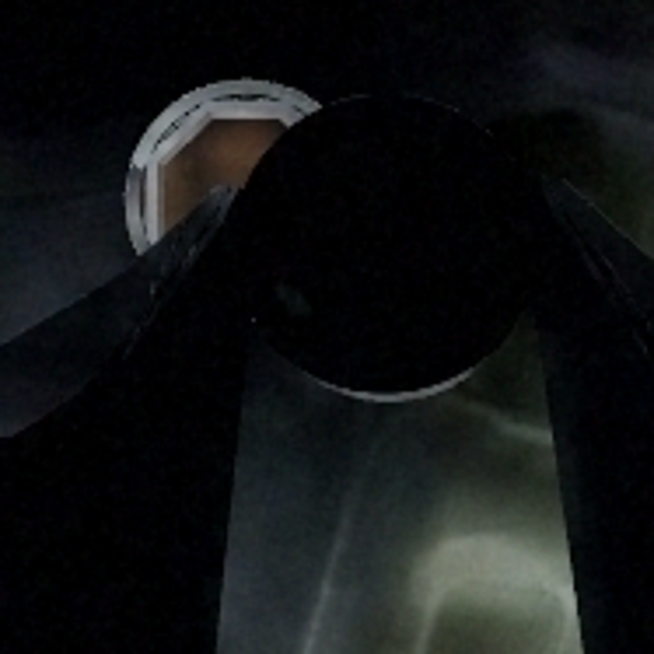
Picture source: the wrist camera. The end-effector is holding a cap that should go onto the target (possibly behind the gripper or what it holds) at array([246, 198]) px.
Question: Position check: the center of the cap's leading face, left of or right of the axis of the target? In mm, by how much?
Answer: 18.6 mm right
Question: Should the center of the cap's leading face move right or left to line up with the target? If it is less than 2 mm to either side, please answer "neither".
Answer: Left
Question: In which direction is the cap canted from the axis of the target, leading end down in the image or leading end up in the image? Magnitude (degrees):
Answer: 11.1° down
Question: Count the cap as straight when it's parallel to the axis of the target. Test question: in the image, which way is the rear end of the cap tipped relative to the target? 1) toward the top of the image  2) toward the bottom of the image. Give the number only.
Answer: 1
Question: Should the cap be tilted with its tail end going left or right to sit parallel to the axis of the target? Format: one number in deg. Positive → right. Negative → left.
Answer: 8.7
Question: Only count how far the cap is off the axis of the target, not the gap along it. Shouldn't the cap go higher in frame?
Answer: Yes
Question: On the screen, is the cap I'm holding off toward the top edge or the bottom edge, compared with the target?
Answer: bottom
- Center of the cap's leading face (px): (389, 262)
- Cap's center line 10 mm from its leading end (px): (386, 250)
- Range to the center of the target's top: 17.7 cm
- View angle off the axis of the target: 0.5°
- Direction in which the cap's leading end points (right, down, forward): [0.04, 0.31, 0.95]
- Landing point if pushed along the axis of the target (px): (372, 256)
